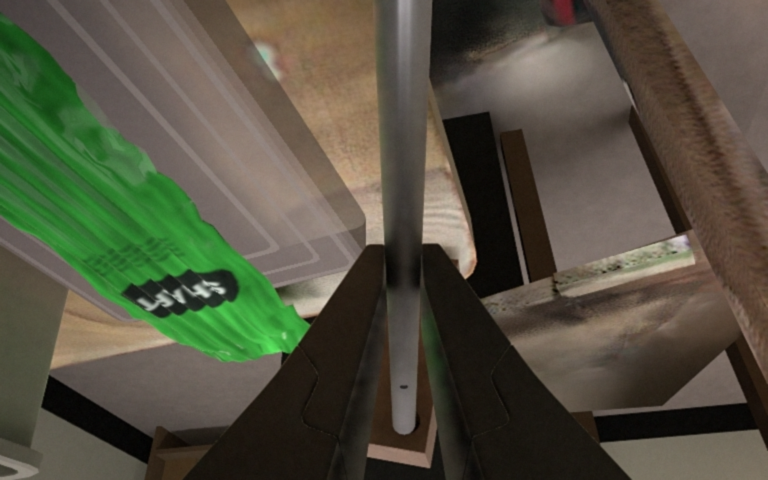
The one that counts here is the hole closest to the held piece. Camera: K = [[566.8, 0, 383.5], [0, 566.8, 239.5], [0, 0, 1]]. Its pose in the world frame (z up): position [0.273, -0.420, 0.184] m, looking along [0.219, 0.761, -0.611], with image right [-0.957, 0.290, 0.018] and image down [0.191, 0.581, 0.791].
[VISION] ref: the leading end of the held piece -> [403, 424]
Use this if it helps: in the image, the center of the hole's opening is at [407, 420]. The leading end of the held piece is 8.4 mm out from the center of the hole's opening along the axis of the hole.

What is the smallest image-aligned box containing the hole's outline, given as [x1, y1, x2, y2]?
[395, 408, 420, 433]
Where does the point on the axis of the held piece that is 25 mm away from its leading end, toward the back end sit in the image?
[403, 395]
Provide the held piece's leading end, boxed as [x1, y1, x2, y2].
[392, 413, 414, 435]
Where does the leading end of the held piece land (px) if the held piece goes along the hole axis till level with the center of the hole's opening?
[407, 432]
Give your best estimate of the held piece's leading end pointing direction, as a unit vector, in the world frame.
[0.26, 0.97, 0.00]
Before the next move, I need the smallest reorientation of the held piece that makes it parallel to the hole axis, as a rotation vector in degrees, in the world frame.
[0, 0, 8]
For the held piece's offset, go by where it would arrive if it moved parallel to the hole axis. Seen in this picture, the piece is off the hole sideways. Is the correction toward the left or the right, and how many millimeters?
Toward the right, 2 mm
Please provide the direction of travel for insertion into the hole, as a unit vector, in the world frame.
[0.12, 0.99, 0.00]
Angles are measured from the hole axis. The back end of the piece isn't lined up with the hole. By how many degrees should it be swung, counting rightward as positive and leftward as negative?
-7.6°
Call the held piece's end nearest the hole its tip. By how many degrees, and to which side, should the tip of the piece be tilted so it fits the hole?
7.6° to the right
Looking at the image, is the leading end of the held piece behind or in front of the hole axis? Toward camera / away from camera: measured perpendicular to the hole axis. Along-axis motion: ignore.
in front
